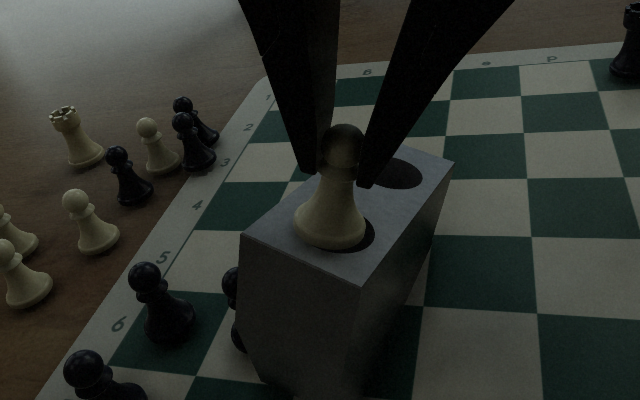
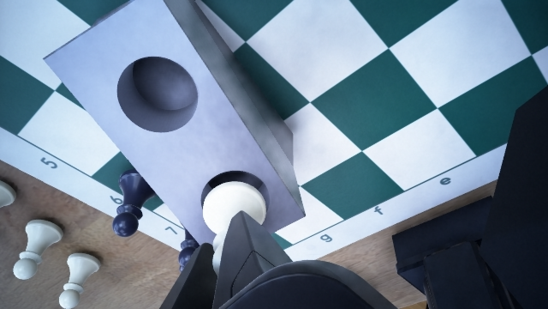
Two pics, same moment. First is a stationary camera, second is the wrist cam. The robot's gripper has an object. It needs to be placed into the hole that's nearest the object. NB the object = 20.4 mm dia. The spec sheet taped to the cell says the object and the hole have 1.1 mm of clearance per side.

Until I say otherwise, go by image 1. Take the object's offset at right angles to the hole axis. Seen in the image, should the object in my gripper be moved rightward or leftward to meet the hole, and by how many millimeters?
Rightward, 2.1 mm
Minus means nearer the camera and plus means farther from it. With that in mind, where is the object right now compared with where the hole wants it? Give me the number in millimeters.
-1.2 mm
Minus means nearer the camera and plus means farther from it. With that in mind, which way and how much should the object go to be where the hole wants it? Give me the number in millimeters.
+1.2 mm
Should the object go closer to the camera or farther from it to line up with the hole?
Farther
